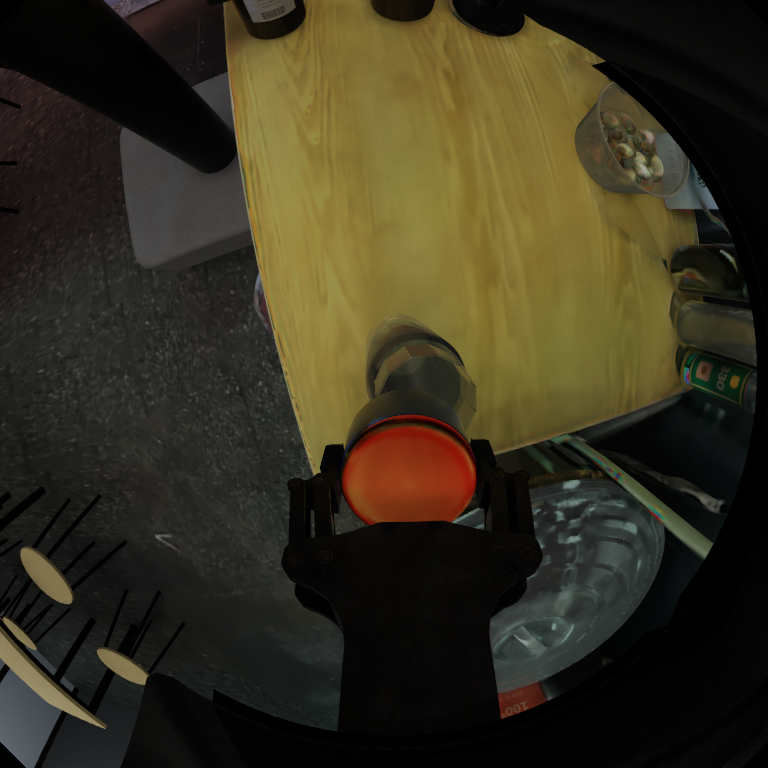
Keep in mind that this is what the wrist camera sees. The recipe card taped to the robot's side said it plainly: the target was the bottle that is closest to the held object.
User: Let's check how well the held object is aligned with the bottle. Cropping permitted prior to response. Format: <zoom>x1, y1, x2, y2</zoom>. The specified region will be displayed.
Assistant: <zoom>250, 300, 530, 580</zoom>
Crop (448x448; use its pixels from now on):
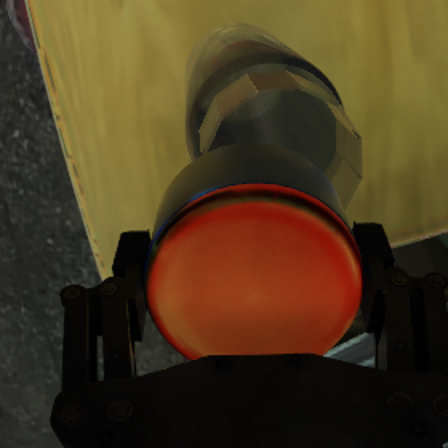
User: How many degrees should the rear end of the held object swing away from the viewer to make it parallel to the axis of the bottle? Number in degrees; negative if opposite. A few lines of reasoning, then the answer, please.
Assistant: If it were straight, the held object would be seen about 26° from end-on
It's seen about 24° from end-on
Its rear end leans 26 - 24 = 2° toward the viewer, so its leading end points away from the viewer
Answer: 2
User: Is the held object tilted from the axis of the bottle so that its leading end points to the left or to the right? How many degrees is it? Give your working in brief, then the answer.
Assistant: Leading end at x=250, y=232
30 mm back along its center line: x=253, y=275
If it were straight, that would be at x=261, y=277
The difference has a component of 6.6 px to the left
At about 3.5 px/mm, that's 6.6 / 3.5 = 1.9 mm
Its rear end leans asin(1.9 / 30) = 4° that way, so its leading end points to the right
Answer: 4 degrees right
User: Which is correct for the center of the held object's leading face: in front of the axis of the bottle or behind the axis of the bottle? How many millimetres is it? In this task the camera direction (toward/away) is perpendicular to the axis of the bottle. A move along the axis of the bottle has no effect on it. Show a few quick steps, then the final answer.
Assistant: Leading end at x=250, y=232, bottle at x=284, y=167
Gap along the axis ≈ 9.1 mm
Pushed straight on, it lands at x=247, y=221
Its miss has a component of 38.7 px away from the viewer
Scale that way ≈ 2.68 px/mm
Offset = 38.7 / 2.68 = 14.4 mm
Answer: 14.4 mm behind
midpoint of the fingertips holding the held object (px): x=251, y=244
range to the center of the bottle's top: 19.6 cm
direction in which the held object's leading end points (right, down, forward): [0.03, -0.25, 0.97]
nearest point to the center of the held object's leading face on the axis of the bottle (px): x=288, y=176
